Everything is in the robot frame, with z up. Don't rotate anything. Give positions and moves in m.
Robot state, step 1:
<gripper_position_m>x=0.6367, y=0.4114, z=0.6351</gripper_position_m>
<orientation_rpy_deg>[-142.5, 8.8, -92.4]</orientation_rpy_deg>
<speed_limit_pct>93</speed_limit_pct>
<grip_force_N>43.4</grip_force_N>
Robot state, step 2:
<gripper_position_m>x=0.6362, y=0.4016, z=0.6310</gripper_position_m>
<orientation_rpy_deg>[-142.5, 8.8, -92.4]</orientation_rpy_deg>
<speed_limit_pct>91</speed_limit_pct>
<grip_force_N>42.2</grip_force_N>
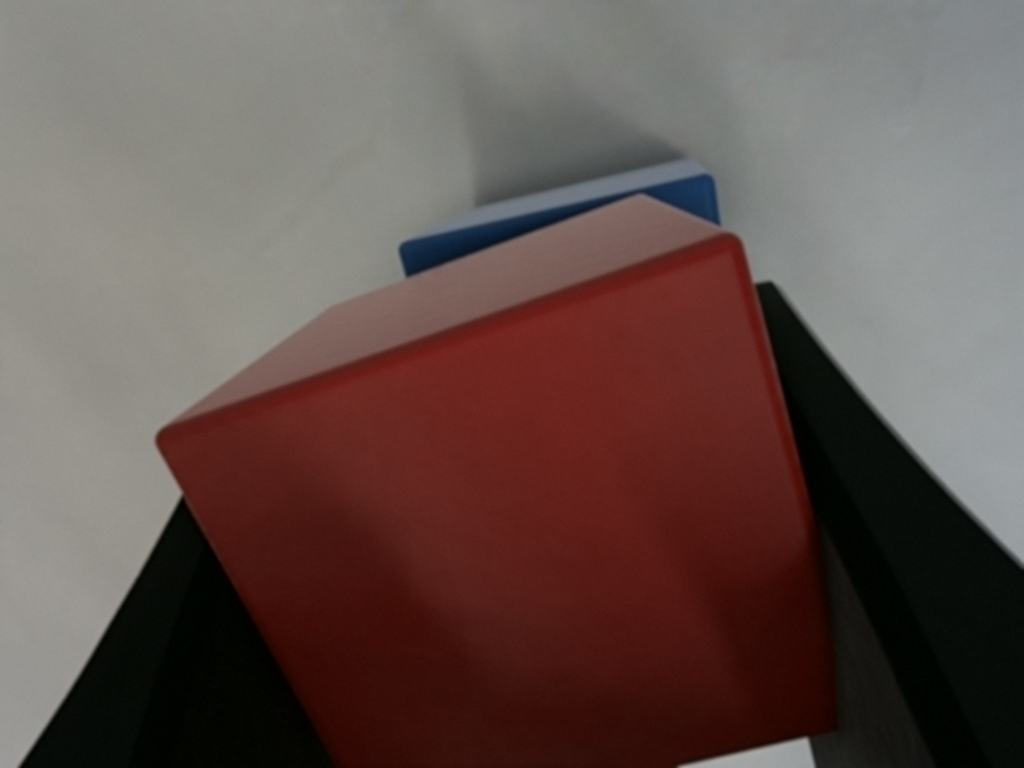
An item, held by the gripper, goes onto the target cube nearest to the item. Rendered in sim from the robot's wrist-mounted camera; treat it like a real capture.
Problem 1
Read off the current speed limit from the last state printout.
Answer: 91%
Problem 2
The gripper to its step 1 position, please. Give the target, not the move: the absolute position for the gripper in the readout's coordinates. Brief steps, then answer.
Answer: Now at x=0.6362, y=0.4016, z=0.6310
Move by x=0.0005, y=0.0098, z=0.0041
x: 0.6362 + 0.0005 = 0.6367
y: 0.4016 + 0.0098 = 0.4114
z: 0.6310 + 0.0041 = 0.6351
=> x=0.6367, y=0.4114, z=0.6351
